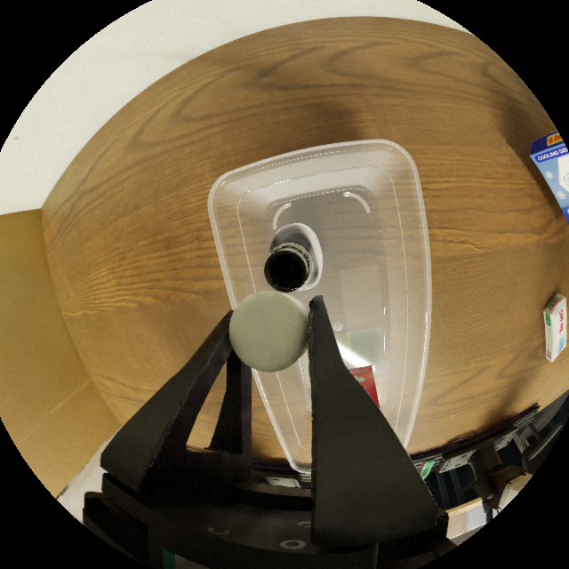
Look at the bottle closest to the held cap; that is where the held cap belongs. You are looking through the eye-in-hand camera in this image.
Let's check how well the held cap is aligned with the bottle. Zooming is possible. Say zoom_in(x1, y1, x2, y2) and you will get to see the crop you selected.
zoom_in(170, 210, 340, 380)
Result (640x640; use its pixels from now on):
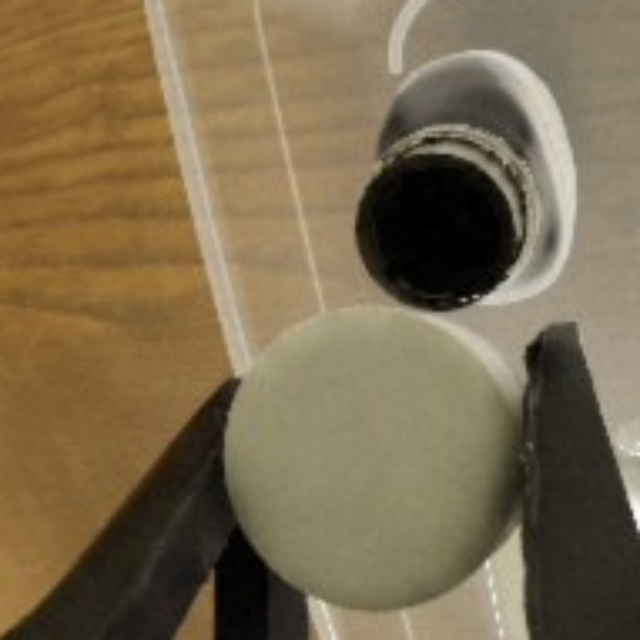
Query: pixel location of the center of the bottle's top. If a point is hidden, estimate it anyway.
(433, 234)
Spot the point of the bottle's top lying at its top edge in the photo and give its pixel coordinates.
(433, 152)
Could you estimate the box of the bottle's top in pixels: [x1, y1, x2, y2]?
[354, 152, 515, 312]
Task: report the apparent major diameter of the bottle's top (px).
164
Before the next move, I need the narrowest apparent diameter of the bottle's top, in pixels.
155
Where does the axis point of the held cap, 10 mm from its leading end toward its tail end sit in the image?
(377, 457)
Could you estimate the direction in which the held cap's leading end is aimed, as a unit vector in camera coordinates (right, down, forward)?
[0.23, 0.12, 0.97]
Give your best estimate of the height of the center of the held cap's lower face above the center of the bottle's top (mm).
38.6
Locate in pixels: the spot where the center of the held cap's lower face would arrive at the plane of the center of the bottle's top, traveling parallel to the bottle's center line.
(461, 331)
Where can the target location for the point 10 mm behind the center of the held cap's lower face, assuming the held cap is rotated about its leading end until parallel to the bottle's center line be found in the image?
(382, 496)
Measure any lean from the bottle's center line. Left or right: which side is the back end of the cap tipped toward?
Left
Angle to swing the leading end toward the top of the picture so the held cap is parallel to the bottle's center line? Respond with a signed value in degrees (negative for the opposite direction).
23
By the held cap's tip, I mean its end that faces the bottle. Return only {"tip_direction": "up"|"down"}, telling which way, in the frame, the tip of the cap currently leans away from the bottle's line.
{"tip_direction": "down"}
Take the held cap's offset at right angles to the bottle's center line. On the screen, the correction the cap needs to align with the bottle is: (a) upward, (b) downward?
(a) upward
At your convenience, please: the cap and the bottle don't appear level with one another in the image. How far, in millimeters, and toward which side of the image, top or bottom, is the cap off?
Toward the bottom, 14.9 mm
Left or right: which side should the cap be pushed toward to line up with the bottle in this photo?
left
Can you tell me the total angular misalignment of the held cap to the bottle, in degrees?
23
